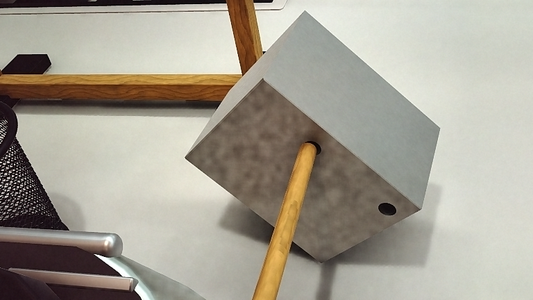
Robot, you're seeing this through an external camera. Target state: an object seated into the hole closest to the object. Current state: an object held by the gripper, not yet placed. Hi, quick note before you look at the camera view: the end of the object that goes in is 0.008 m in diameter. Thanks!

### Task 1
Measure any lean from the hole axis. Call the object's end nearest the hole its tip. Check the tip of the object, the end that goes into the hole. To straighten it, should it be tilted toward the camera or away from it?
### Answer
Toward the camera

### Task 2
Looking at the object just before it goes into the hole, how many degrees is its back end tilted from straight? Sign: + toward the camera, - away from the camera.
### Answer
+8°

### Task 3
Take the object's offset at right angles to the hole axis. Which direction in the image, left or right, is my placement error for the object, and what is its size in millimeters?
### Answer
Left, 1.5 mm

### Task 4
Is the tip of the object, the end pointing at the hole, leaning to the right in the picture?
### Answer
No

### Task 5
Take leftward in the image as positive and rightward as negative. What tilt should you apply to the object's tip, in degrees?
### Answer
-5°
